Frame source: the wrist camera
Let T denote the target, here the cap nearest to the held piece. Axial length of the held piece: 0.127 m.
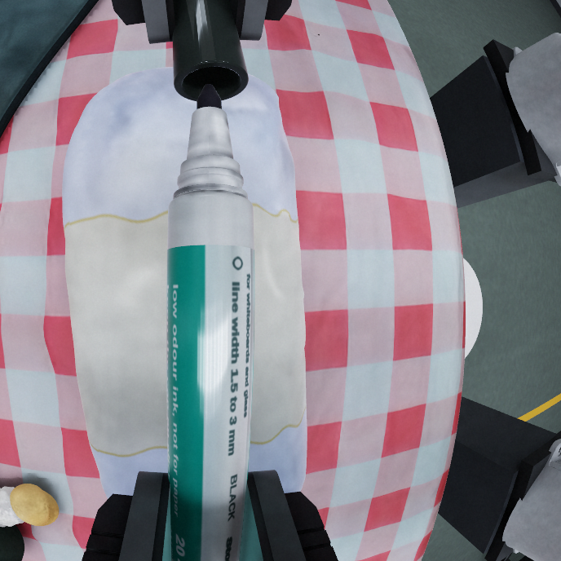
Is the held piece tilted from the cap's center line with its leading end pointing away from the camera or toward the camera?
Away

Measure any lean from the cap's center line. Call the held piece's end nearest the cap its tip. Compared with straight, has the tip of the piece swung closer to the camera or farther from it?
farther

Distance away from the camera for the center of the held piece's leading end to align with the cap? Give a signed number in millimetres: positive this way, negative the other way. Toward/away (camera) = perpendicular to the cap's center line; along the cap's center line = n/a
1.9

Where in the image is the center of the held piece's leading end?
(208, 85)

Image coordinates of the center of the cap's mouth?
(211, 84)

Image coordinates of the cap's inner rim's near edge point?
(209, 67)

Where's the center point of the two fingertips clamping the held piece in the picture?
(206, 523)

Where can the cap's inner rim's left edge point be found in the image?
(182, 87)

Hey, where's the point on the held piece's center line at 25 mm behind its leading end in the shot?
(210, 195)

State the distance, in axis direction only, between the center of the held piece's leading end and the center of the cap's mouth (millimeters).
1.7 mm

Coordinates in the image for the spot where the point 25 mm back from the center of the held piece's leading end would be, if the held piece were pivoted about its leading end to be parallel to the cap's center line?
(220, 196)

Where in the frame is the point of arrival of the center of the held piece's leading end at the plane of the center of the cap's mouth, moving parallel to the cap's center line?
(208, 79)
